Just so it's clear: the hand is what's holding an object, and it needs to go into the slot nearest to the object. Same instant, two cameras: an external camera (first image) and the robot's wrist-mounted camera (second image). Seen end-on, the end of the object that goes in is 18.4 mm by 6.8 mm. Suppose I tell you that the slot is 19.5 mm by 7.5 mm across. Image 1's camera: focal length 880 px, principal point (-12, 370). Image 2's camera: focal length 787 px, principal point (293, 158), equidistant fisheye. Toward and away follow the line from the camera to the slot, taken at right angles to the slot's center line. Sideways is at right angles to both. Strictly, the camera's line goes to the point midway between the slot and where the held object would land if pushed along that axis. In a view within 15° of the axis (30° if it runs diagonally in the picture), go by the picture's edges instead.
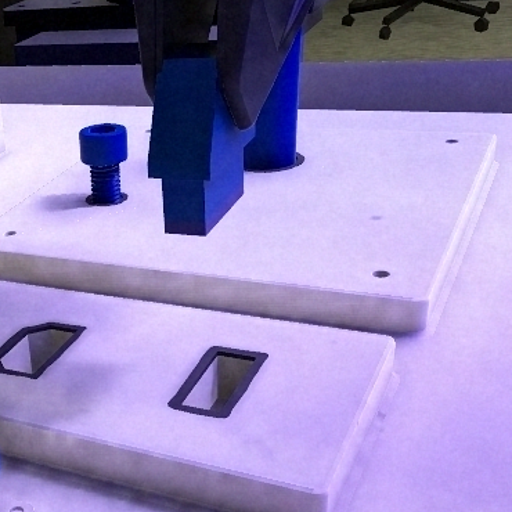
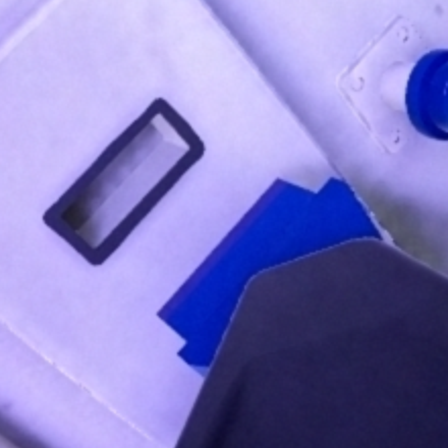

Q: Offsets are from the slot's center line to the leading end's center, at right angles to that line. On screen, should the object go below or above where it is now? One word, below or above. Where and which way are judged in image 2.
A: above

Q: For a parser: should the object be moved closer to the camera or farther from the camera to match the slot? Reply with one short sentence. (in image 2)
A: It should be moved closer to the camera.

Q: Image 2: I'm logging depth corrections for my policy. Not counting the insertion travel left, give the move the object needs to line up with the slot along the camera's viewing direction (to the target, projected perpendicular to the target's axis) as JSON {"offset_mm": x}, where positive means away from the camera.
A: {"offset_mm": -2}
